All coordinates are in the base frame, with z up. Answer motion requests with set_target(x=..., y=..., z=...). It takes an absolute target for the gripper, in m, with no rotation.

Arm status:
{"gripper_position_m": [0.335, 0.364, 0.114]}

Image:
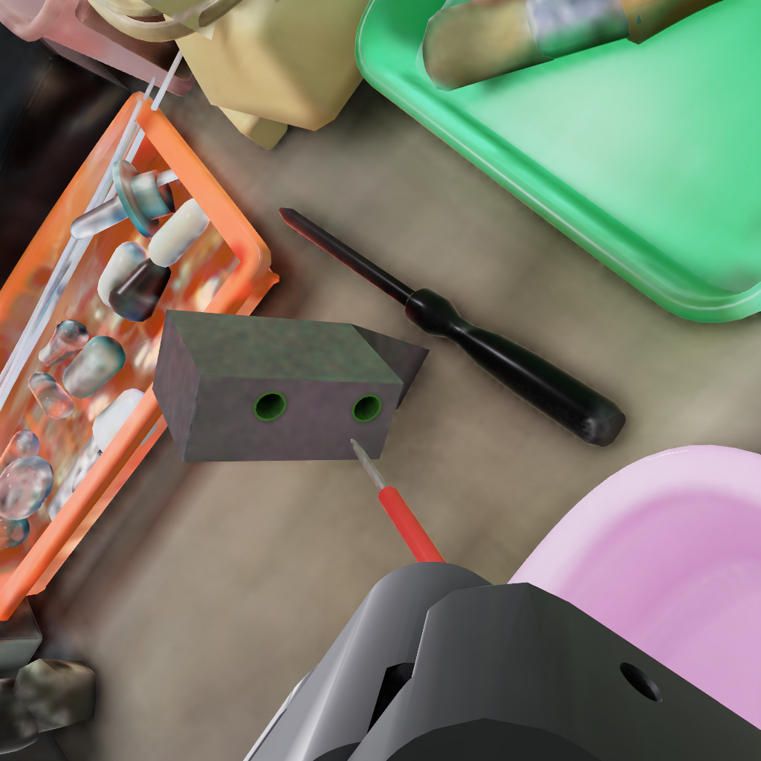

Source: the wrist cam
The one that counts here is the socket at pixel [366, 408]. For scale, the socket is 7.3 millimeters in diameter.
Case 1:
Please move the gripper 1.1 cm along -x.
set_target(x=0.324, y=0.364, z=0.114)
